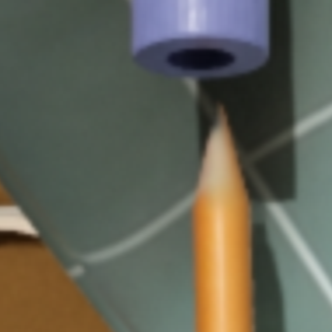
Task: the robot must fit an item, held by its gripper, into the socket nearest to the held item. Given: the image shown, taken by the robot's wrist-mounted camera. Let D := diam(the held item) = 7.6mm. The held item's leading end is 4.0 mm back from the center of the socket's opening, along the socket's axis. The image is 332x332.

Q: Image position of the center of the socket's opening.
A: (200, 59)
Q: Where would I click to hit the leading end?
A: (218, 102)
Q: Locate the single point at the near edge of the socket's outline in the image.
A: (200, 48)
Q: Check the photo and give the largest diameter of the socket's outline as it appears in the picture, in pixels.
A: 69 px
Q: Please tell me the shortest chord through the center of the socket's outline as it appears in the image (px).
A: 21 px
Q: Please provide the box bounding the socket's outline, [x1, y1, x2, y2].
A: [166, 48, 235, 69]
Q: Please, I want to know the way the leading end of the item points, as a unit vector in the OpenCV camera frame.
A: [-0.02, -1.00, 0.08]
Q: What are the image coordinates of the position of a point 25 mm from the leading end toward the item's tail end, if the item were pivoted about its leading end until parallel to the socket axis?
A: (220, 286)
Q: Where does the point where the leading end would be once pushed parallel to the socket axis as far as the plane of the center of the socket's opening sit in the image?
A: (218, 72)
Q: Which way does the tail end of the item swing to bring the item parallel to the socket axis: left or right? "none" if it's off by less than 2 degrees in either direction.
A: none
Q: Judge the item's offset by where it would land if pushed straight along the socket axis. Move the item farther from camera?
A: No
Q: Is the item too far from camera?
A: Yes
